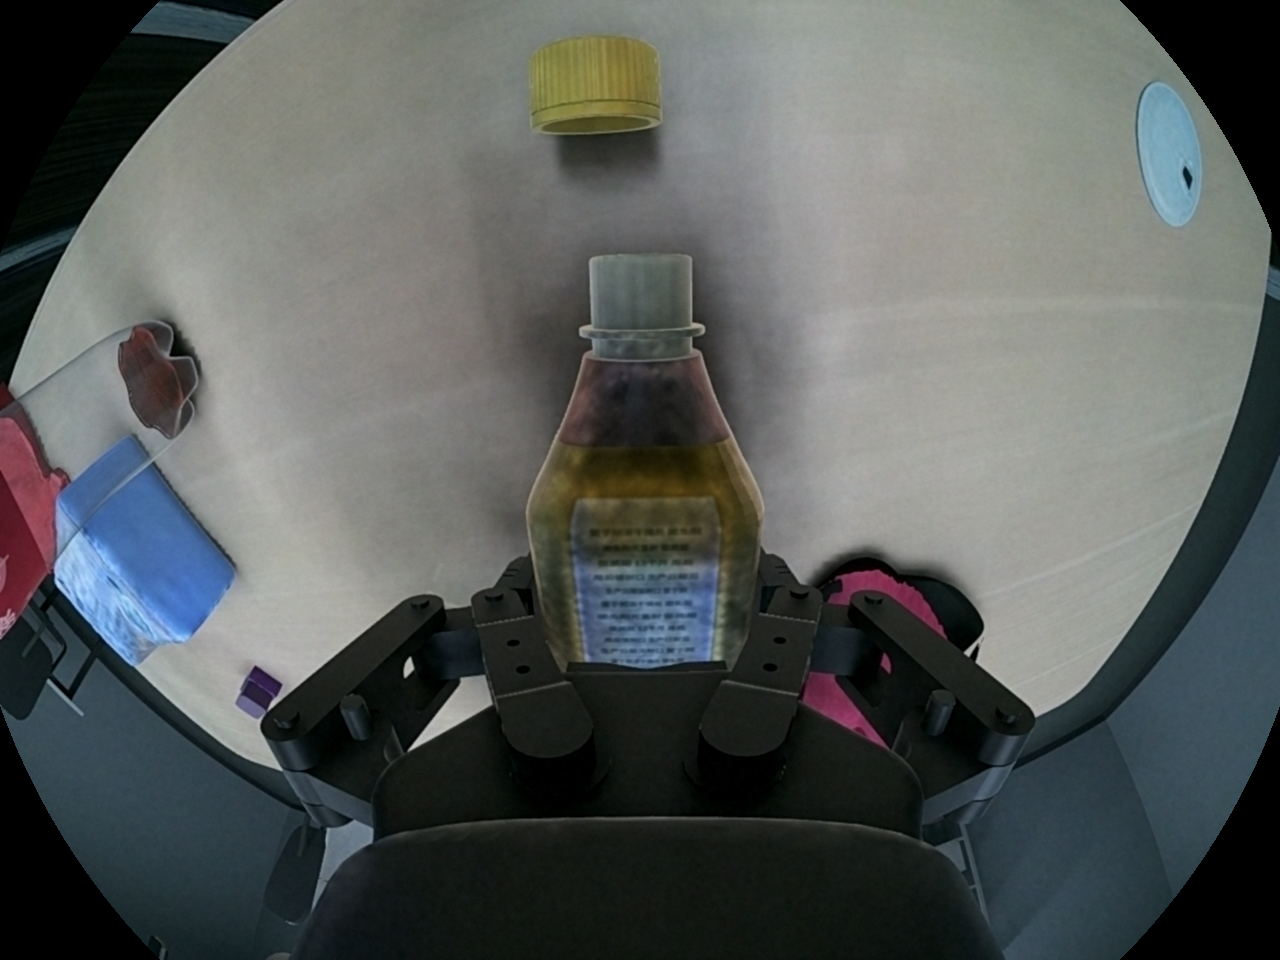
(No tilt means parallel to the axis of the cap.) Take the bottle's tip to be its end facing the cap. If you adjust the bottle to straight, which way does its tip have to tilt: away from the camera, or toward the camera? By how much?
Toward the camera, 10.6 degrees
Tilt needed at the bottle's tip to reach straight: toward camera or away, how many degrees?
Toward, 10.6°
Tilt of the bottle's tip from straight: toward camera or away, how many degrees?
Away, 10.6°
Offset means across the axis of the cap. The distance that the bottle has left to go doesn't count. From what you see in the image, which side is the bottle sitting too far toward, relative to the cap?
The right
